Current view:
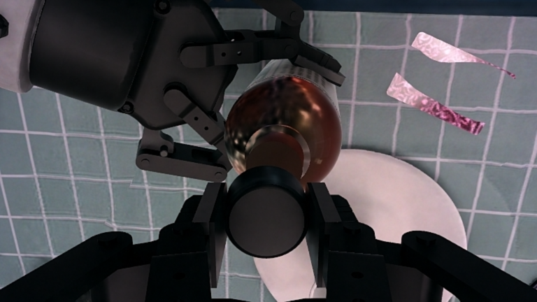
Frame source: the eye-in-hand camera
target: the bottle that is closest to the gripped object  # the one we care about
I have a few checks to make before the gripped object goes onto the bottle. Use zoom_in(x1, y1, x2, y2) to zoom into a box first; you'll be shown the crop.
zoom_in(170, 80, 330, 240)
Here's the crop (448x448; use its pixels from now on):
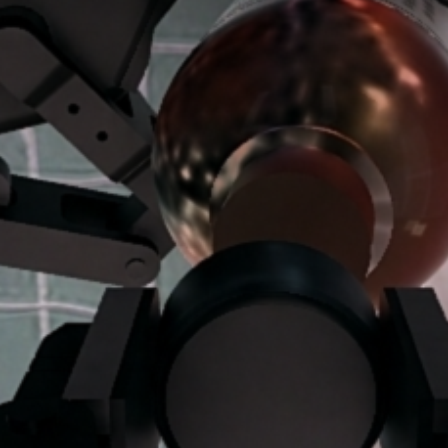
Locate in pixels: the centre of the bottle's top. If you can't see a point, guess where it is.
(291, 248)
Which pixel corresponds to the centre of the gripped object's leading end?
(268, 343)
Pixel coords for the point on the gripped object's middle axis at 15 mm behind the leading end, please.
(270, 395)
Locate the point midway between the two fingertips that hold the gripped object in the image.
(269, 373)
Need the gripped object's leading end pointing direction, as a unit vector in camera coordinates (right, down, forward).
[-0.02, -0.31, 0.95]
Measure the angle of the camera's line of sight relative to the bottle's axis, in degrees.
23°
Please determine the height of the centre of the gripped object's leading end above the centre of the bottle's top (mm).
25.0 mm
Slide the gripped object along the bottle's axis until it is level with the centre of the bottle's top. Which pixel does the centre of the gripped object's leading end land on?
(288, 272)
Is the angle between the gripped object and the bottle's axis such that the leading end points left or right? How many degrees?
Left, 7°
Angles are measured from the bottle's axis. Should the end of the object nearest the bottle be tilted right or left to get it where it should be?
right
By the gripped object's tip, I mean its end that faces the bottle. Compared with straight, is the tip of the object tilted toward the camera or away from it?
The tip is tilted 3° away from the camera.
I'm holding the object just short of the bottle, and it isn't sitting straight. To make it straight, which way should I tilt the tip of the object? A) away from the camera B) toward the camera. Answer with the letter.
B
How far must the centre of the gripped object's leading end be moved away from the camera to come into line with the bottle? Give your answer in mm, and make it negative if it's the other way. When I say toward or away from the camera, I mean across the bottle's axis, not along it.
-4.0
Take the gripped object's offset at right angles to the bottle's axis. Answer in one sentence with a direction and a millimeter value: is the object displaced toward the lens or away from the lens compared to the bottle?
It is displaced 4.0 mm away from the lens.
